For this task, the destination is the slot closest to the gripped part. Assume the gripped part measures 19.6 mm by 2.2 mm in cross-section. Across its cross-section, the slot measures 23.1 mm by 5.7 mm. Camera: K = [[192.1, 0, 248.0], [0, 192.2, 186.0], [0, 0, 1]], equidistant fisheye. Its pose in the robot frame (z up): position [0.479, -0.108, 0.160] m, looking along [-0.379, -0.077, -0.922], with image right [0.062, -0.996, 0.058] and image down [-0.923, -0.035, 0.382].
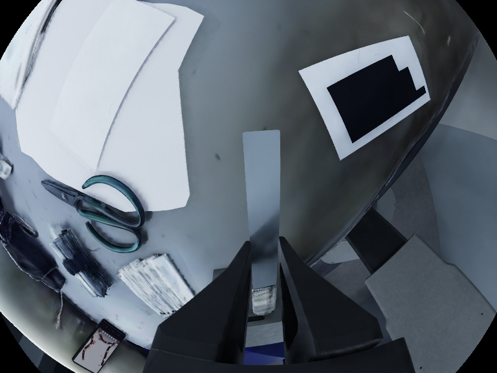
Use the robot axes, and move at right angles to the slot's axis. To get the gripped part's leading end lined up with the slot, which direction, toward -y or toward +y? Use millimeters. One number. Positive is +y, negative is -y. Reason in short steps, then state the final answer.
Move to the right ≈ -11.8 mm, along [0.27, -0.94, -0.23]
Move away from the viewer ≈ 1.2 mm, along [-0.06, 0.22, -0.97]
y: -11.8 × -0.94 + 1.2 × 0.22 = 11.4 mm
=> +11.4
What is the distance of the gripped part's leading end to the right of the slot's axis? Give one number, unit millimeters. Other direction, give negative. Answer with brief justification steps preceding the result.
Leading end at [264, 313], slot at [252, 319]
Gap along the axis ≈ 3.1 mm
Pushed straight in, it lands at [264, 315]
Its miss has a component of 13.1 px to the right
Scale that way ≈ 1.11 px/mm
Offset = 13.1 / 1.11 = 11.8 mm
=> +11.8
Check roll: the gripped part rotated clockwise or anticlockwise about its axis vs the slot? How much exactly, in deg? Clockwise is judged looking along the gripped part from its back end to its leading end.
8° anticlockwise
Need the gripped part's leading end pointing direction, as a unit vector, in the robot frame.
[-0.99, -0.12, -0.02]
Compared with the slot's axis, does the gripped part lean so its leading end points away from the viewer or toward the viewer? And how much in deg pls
3° away
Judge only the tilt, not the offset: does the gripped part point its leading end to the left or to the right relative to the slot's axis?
left
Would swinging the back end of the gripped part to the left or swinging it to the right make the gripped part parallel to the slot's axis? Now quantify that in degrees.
9° left
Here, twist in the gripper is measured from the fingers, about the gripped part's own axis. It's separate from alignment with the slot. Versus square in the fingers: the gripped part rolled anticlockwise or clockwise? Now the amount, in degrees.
14° anticlockwise
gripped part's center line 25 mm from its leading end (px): [264, 299]
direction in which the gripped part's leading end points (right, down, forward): [0.05, 0.91, 0.40]
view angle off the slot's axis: 29°
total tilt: 9°
